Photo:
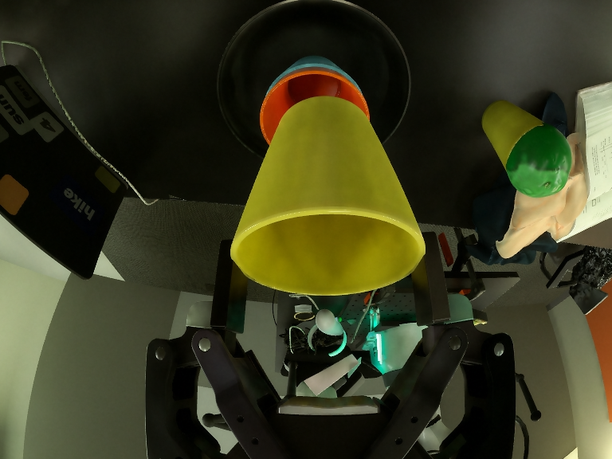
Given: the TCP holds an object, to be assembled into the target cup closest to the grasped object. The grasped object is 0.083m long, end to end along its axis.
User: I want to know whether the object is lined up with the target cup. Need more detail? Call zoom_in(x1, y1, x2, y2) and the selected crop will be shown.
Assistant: zoom_in(150, 0, 480, 330)
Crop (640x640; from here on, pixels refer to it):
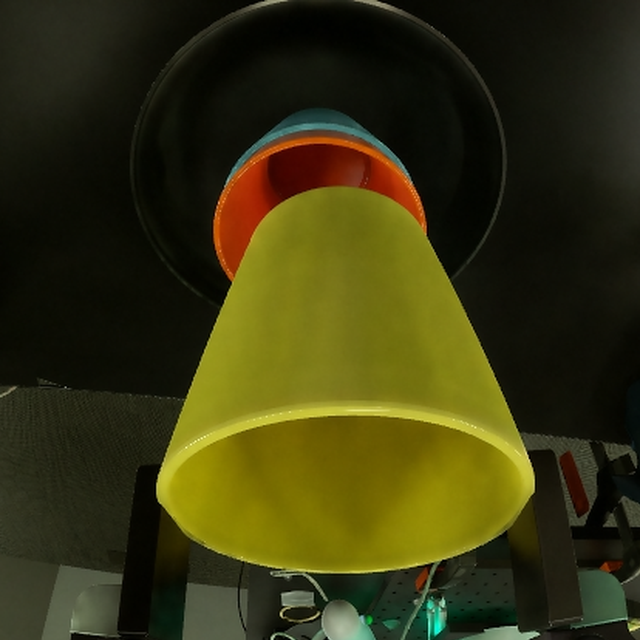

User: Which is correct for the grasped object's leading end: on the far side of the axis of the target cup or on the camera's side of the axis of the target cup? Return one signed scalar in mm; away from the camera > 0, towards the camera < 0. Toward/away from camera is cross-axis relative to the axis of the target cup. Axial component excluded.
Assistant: -8.1

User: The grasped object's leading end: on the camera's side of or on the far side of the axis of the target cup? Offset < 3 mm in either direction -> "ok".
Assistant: Camera's side

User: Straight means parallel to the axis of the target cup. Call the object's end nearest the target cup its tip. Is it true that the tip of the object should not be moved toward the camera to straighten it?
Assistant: Yes

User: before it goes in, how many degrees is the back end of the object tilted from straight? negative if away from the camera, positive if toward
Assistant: -8.8°

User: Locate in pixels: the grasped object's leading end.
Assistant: (339, 260)

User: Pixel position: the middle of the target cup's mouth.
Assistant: (320, 237)

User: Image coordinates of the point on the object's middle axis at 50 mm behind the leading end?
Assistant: (343, 389)

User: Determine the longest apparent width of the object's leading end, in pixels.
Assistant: 180 px

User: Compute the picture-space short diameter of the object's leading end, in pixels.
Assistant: 139 px

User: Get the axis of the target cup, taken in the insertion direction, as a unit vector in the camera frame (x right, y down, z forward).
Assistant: [0.02, -0.76, 0.65]

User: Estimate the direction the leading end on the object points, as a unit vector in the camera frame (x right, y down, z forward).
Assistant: [0.02, -0.85, 0.52]

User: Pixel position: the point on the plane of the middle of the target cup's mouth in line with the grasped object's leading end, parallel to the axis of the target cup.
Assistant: (335, 217)

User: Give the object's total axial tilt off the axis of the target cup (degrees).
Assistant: 8.8°
